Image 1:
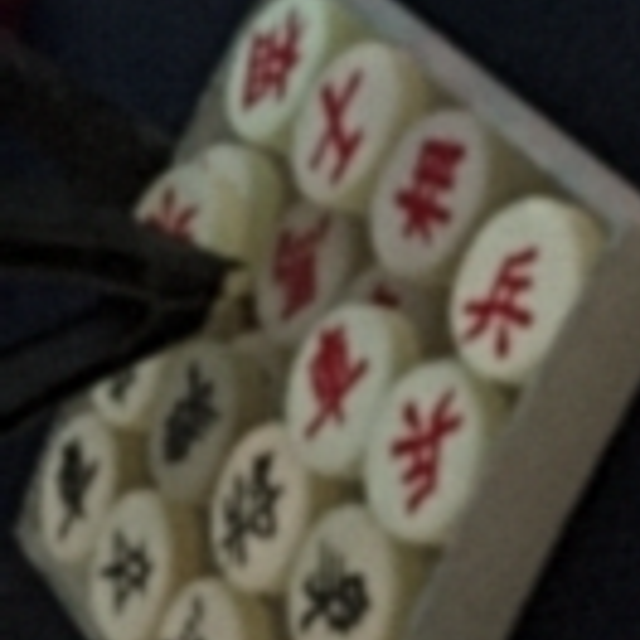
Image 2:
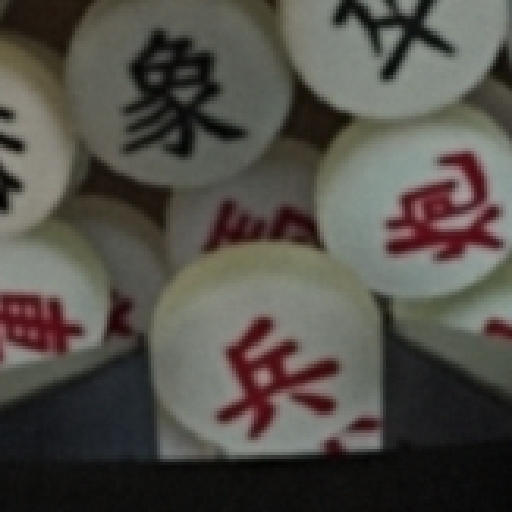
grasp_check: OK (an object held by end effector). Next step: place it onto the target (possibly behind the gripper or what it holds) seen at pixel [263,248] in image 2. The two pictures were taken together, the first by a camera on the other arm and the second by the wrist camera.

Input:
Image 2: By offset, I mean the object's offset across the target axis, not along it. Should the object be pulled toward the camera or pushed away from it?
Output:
pushed
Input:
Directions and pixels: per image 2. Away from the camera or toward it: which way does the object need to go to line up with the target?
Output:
away
